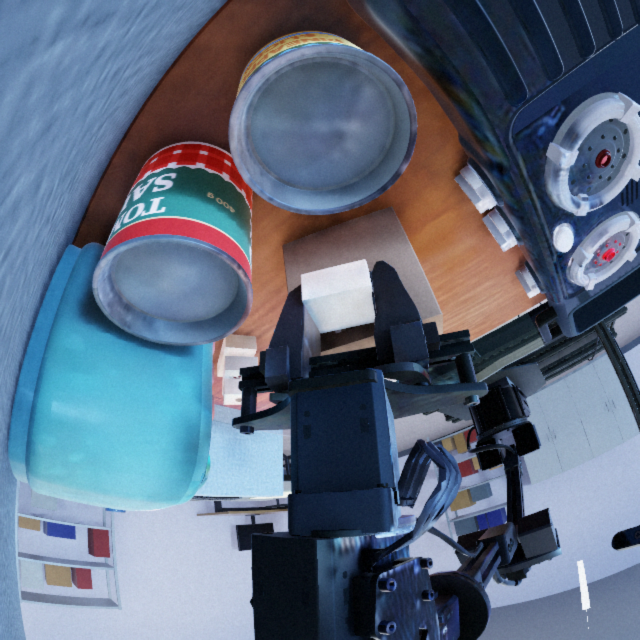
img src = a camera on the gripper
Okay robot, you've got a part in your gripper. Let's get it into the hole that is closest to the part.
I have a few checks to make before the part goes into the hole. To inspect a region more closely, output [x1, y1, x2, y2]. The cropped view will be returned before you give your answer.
[310, 220, 460, 370]
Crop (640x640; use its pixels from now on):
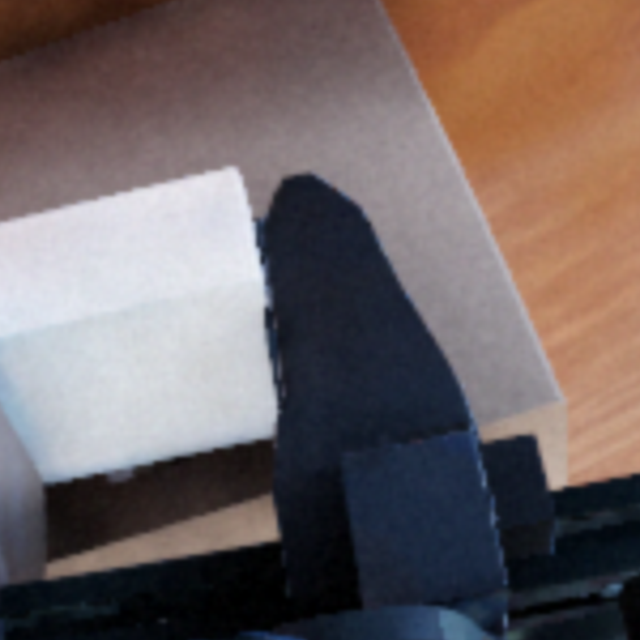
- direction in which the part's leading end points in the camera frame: [0.28, 0.52, 0.81]
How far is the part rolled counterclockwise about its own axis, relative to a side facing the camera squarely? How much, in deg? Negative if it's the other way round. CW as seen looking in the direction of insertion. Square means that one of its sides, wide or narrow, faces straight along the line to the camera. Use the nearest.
-11
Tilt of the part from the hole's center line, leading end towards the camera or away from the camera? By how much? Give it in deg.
0 degrees
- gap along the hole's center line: 2.1 mm
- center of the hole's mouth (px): (221, 388)
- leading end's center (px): (163, 404)
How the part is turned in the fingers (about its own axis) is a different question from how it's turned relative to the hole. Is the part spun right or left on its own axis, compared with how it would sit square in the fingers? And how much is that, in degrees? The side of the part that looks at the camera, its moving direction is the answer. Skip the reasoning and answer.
2 degrees right
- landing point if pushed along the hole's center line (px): (168, 413)
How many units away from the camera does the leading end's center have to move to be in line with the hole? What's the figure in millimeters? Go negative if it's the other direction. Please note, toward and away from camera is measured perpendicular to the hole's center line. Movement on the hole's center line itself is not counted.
0.0
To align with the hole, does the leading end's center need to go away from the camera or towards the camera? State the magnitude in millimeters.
0.0 mm
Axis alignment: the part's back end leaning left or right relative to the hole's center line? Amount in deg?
3 degrees right
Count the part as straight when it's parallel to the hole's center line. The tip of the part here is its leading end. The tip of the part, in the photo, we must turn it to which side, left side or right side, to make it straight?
right
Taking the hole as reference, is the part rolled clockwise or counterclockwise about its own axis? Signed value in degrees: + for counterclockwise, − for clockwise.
-5
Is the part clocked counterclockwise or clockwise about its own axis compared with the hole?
clockwise
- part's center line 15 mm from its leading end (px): (135, 332)
